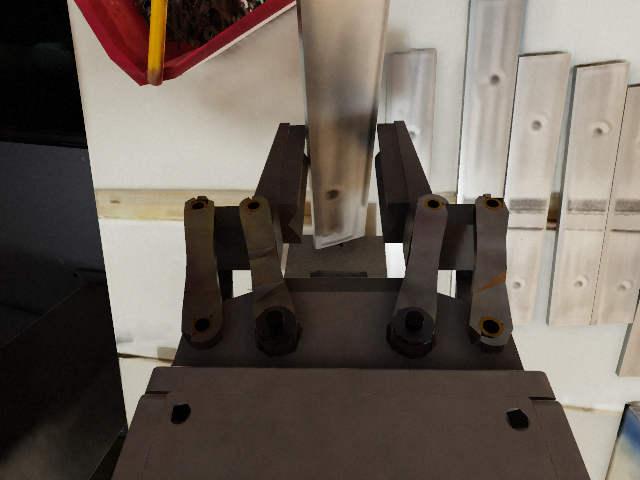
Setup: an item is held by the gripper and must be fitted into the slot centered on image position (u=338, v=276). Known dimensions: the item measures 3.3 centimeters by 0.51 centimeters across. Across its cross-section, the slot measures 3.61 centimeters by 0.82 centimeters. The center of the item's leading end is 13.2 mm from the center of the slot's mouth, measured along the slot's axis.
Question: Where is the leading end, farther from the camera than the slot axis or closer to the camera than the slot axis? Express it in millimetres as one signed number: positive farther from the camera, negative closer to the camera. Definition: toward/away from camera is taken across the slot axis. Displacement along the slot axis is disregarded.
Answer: 18.9
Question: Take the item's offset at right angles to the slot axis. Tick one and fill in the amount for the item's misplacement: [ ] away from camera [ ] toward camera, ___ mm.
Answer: Away from camera, 18.9 mm
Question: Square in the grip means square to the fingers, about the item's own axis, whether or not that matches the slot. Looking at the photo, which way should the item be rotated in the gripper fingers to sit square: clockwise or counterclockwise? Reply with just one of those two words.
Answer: clockwise
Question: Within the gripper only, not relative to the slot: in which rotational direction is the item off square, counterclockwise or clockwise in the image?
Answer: Counterclockwise
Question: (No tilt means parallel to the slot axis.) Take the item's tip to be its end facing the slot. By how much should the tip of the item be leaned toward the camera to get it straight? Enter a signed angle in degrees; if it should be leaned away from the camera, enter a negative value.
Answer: 9°
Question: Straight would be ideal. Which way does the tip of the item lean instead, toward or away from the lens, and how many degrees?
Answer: Away from the lens, 9°
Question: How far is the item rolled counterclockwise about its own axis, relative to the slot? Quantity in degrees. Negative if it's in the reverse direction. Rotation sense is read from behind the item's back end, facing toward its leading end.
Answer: 21
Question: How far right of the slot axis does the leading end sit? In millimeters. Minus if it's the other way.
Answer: 0.5
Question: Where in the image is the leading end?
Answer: (339, 239)
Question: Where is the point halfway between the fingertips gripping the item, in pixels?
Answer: (341, 144)
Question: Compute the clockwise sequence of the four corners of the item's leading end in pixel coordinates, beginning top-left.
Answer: (313, 243), (361, 229), (364, 235), (316, 250)
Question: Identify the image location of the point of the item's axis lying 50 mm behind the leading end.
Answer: (340, 186)
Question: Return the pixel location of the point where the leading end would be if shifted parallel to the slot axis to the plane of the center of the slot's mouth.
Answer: (339, 253)
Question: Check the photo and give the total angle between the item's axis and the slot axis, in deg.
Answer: 9°
